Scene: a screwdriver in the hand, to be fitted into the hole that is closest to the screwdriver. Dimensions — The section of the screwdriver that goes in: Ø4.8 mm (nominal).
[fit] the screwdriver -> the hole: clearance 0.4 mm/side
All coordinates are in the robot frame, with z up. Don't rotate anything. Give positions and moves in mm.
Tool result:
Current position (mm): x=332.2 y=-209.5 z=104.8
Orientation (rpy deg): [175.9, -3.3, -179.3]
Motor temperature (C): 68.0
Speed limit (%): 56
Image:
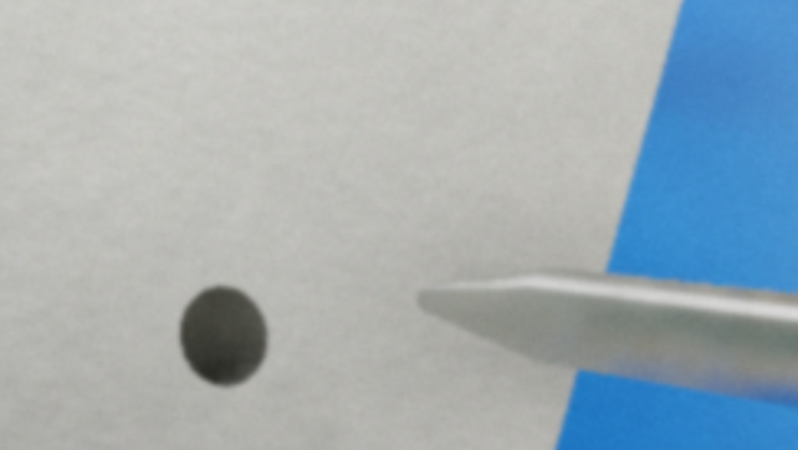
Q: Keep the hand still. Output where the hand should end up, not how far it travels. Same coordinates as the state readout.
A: x=332.2 y=-209.5 z=104.8
